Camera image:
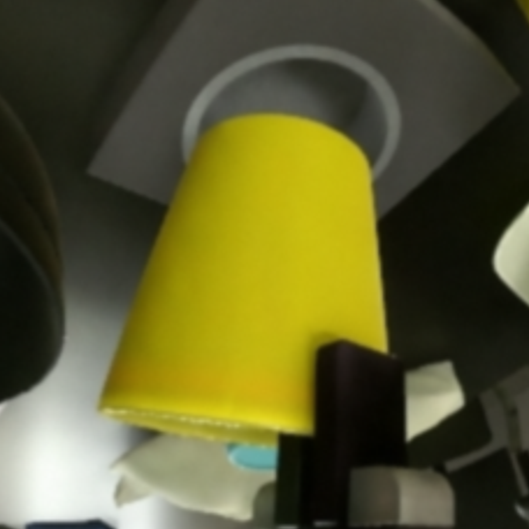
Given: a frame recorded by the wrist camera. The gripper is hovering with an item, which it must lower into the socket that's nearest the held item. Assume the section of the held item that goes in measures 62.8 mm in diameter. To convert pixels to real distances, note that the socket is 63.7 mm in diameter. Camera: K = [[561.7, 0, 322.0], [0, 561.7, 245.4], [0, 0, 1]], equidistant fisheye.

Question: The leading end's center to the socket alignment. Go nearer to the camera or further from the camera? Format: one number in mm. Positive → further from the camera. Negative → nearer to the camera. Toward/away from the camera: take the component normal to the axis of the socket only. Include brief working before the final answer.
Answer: Leading end at x=281, y=164, socket at x=293, y=142
Gap along the axis ≈ 11.0 mm
Pushed straight in, it lands at x=277, y=142
Its miss has a component of 3.2 px nearer to the camera
Scale that way ≈ 2.35 px/mm
Offset = 3.2 / 2.35 = 1.4 mm
So: 1.4

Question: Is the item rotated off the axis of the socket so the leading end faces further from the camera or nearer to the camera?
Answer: Nearer

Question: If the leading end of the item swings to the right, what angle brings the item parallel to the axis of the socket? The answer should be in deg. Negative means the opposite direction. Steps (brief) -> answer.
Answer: Leading end at x=281, y=164
50 mm back along its center line: x=259, y=319
If it were straight, that would be at x=307, y=294
The difference has a component of 55.7 px to the left
At about 3.78 px/mm, that's 55.7 / 3.78 = 14.7 mm
Its back end leans asin(14.7 / 50) = 17° that way, so its leading end points to the right
So: -17

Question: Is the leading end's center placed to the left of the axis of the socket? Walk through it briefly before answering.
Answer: Leading end at x=281, y=164, socket at x=293, y=142
Gap along the axis ≈ 11.0 mm
Pushed straight in, it lands at x=277, y=142
Its miss has a component of 16.1 px to the left
Scale that way ≈ 3.07 px/mm
Offset = 16.1 / 3.07 = 5.2 mm
So: Yes

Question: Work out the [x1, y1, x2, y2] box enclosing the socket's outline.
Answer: [195, 57, 387, 210]

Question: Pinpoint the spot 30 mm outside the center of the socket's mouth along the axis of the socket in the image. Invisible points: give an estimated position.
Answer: x=308, y=206

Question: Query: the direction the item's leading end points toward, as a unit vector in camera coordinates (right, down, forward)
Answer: [0.09, -0.91, 0.40]
